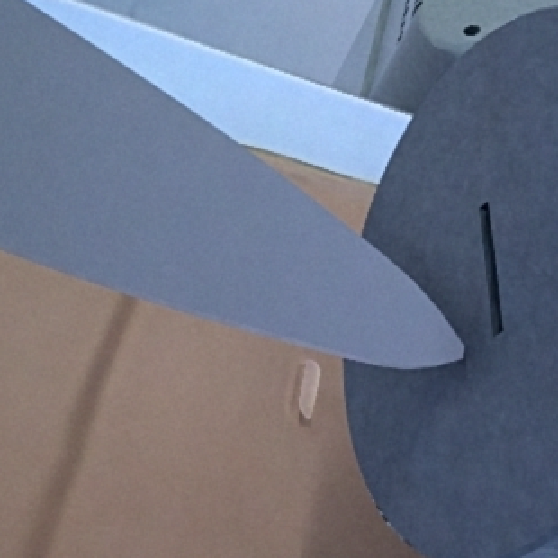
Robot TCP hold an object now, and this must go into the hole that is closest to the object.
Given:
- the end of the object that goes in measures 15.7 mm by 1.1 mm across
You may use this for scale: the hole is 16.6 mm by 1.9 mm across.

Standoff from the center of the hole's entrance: 0.5 mm
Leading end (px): [460, 352]
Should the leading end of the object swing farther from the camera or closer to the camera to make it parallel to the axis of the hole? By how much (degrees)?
Closer, 18 deg
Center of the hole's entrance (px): [490, 267]
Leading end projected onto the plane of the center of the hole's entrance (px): [464, 353]
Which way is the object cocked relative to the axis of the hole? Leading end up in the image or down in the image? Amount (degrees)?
Down, 11 deg
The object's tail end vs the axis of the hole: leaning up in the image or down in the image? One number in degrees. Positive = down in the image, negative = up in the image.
-11
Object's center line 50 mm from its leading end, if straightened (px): [8, 260]
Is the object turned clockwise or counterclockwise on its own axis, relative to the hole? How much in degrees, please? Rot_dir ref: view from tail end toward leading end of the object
Clockwise, 1 deg
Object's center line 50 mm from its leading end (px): [133, 175]
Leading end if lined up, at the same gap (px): [487, 266]
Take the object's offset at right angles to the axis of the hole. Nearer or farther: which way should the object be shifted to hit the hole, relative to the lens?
Nearer
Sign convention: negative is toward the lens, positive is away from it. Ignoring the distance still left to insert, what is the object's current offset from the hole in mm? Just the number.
1.2
